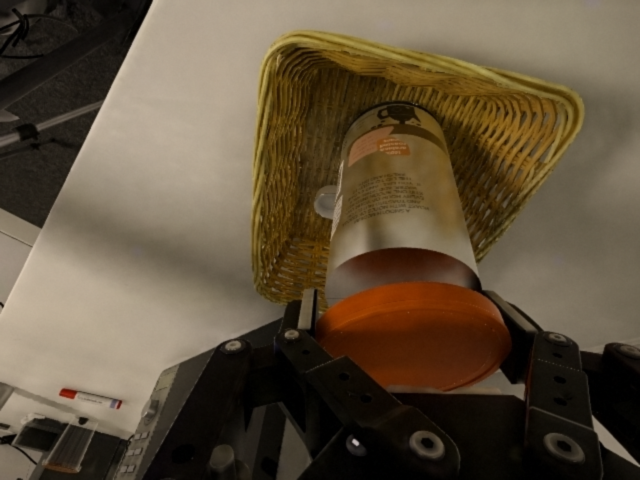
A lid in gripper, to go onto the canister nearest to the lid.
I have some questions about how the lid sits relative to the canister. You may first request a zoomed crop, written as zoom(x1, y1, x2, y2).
zoom(270, 130, 560, 420)
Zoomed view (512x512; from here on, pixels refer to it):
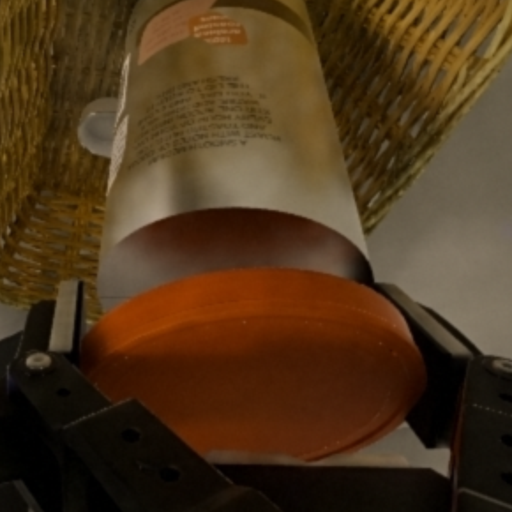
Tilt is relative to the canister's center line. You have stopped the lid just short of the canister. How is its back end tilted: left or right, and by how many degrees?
Right, 6.8°
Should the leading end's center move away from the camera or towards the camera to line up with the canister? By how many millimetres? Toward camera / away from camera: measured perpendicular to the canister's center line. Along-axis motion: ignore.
Away, 7.5 mm
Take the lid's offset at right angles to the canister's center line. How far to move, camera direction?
7.5 mm away from the camera.
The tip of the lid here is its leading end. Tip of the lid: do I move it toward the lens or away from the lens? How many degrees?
Toward the lens, 2.5°
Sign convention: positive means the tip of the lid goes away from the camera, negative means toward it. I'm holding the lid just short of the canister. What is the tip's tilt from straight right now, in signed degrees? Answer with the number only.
2.5
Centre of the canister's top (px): (229, 296)
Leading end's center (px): (235, 371)
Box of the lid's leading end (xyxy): [72, 267, 409, 442]
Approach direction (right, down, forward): [0.11, -0.73, 0.67]
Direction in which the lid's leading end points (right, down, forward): [0.00, -0.69, 0.72]
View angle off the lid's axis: 60.9 degrees
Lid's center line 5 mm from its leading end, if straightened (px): (236, 391)
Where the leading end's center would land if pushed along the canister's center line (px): (230, 280)
